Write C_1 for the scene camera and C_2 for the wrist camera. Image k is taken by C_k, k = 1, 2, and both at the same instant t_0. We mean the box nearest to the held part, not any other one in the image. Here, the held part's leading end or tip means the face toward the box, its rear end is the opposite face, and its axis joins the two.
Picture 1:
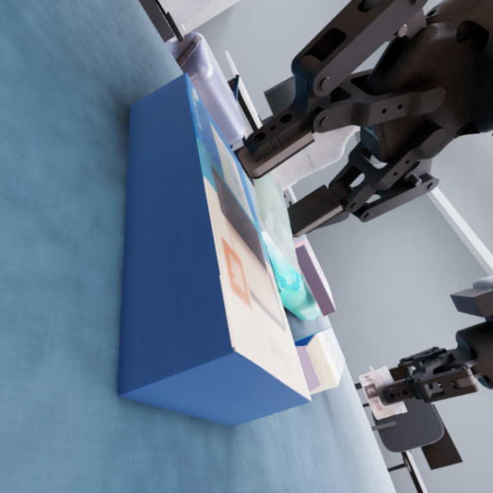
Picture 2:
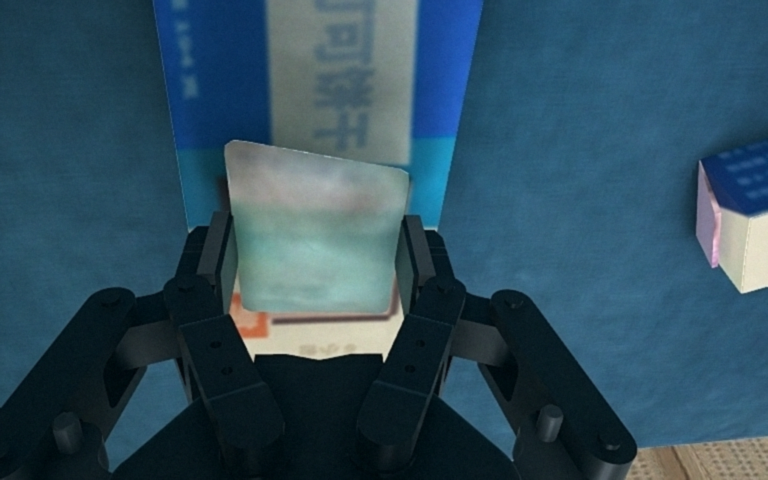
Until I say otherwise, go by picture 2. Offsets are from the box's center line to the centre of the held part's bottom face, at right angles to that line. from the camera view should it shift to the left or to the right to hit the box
to the right

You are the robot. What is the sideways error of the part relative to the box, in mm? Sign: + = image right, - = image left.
-1 mm

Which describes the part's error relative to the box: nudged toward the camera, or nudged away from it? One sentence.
It's nudged away from the camera.

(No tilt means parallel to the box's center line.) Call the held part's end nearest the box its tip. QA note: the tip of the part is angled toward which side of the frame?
Right

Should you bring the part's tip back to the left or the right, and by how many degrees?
The left, 4°

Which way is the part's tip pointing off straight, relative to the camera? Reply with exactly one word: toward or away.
toward
